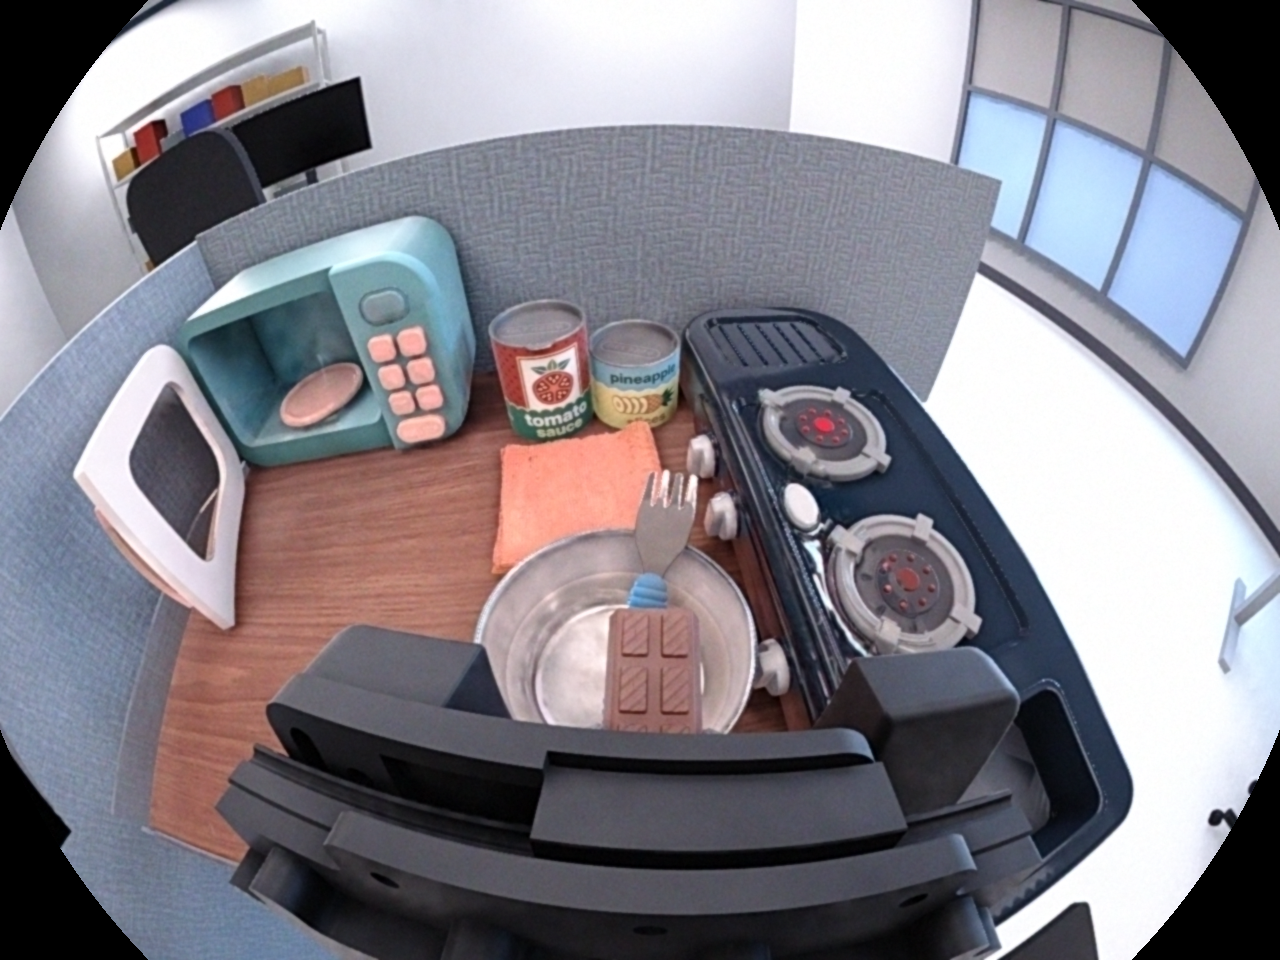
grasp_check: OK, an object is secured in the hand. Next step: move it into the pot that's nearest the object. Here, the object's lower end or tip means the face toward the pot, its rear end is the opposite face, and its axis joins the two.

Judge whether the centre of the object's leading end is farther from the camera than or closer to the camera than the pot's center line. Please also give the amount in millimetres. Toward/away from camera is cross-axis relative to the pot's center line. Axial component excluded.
29.8 mm closer
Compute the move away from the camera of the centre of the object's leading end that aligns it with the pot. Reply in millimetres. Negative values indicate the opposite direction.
+29.8
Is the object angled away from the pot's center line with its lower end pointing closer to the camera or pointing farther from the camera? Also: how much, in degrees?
1° farther
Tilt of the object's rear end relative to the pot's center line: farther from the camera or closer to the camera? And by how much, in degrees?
1° closer
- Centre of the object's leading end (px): [653, 699]
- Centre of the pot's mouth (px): [612, 641]
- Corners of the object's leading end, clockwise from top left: [609, 615], [698, 617], [703, 790], [599, 788]
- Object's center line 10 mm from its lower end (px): [654, 691]
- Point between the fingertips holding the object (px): [649, 736]
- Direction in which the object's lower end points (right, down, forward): [-0.01, 0.67, 0.74]
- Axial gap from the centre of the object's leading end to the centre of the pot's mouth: 13.2 mm
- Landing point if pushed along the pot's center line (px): [652, 708]
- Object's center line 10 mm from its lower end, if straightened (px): [653, 691]
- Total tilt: 1°
